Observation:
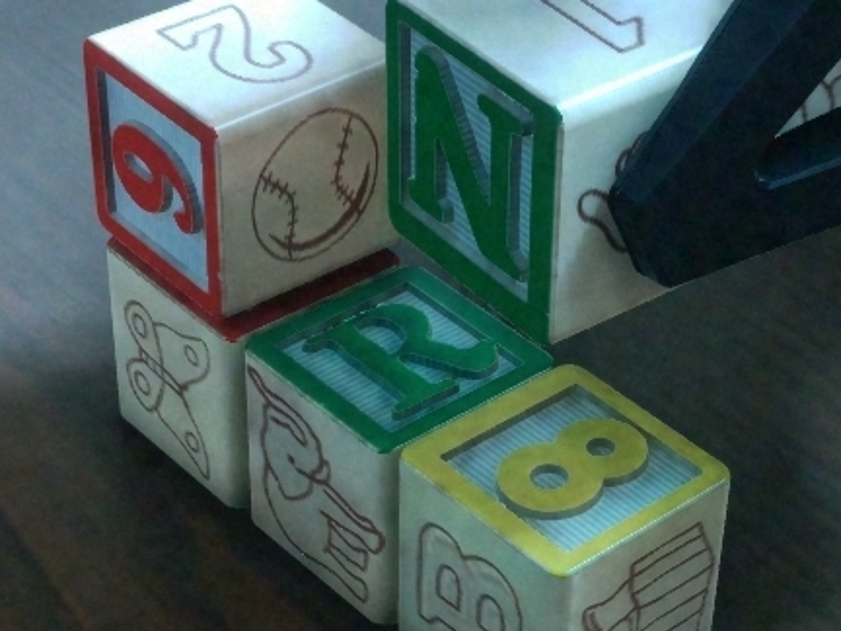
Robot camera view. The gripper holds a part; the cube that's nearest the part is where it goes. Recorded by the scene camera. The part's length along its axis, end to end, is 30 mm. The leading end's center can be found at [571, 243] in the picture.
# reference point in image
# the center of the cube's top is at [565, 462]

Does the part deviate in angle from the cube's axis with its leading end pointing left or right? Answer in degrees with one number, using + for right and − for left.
+1
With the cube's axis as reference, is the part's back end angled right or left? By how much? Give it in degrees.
1° left
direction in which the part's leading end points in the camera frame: [-0.03, 0.76, 0.64]
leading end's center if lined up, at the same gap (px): [581, 237]
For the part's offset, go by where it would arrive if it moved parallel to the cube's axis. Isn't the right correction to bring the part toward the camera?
No
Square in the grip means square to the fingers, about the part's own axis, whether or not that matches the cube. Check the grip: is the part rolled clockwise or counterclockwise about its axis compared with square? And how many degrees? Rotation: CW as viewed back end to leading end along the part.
1° clockwise
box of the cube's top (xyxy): [389, 356, 742, 581]
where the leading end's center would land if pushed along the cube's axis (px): [556, 468]
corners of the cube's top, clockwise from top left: [389, 451], [571, 356], [742, 473], [559, 581]
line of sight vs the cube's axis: 51°
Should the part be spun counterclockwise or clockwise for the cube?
Counterclockwise
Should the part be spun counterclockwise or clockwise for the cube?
Counterclockwise
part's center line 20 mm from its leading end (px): [578, 88]
